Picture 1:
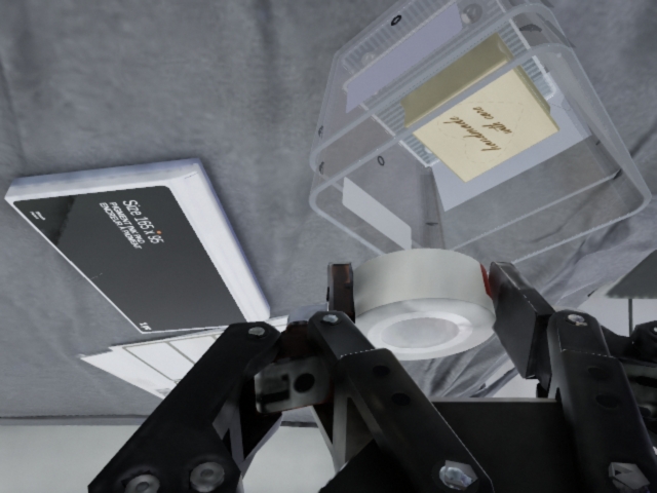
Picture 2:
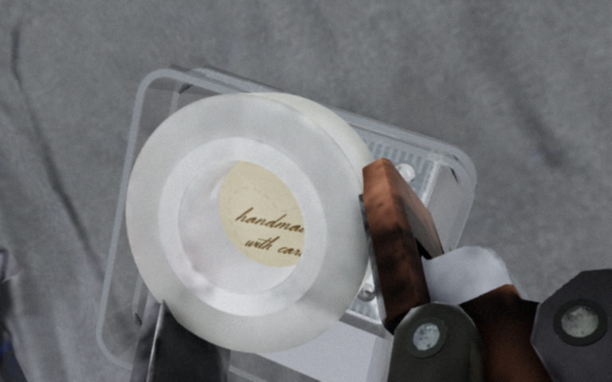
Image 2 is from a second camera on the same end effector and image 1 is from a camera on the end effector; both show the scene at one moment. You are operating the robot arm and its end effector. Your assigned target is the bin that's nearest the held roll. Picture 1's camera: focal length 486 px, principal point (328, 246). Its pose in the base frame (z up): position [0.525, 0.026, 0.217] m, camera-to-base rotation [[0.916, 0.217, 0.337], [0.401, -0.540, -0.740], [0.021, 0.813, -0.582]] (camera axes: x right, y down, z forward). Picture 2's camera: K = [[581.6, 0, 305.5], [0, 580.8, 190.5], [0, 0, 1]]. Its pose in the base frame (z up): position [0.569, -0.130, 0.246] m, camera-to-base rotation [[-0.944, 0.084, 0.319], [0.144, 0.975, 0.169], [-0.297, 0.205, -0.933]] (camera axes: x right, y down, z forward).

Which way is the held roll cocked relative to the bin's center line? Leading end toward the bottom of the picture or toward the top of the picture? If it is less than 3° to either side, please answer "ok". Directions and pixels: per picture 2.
ok
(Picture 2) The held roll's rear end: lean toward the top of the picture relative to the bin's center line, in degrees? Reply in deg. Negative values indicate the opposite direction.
2.0
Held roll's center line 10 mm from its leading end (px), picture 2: (256, 219)
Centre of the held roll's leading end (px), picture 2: (273, 209)
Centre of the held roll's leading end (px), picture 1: (413, 286)
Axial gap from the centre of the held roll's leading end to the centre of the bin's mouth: 27.8 mm
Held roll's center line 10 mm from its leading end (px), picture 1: (416, 310)
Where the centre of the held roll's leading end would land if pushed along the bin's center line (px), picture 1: (405, 227)
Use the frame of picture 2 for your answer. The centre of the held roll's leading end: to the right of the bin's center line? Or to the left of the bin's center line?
Right
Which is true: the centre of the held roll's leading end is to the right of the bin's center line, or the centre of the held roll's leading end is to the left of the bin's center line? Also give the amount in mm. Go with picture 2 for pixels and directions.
Right, 15.2 mm
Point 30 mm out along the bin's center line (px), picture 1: (498, 268)
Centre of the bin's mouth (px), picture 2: (259, 273)
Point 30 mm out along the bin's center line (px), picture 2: (213, 315)
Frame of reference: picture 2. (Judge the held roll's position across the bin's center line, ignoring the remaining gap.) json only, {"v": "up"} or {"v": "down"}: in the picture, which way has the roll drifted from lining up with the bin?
{"v": "up"}
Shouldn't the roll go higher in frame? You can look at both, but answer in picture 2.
No
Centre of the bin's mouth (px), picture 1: (481, 202)
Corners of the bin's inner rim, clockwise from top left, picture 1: (306, 200), (555, 41), (649, 205), (440, 291)
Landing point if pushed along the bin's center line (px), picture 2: (308, 186)
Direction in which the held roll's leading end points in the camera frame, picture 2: [0.31, -0.17, 0.94]
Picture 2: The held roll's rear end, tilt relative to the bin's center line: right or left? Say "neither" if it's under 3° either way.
neither
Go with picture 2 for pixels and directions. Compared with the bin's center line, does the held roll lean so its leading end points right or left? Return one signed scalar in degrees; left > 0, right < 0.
-0.8
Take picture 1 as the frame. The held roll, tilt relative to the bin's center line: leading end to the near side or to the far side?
Near side
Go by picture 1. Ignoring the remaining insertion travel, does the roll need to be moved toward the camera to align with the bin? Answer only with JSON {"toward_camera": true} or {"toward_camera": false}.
{"toward_camera": true}
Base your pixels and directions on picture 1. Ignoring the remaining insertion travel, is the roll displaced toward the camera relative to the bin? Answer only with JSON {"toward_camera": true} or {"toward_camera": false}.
{"toward_camera": false}
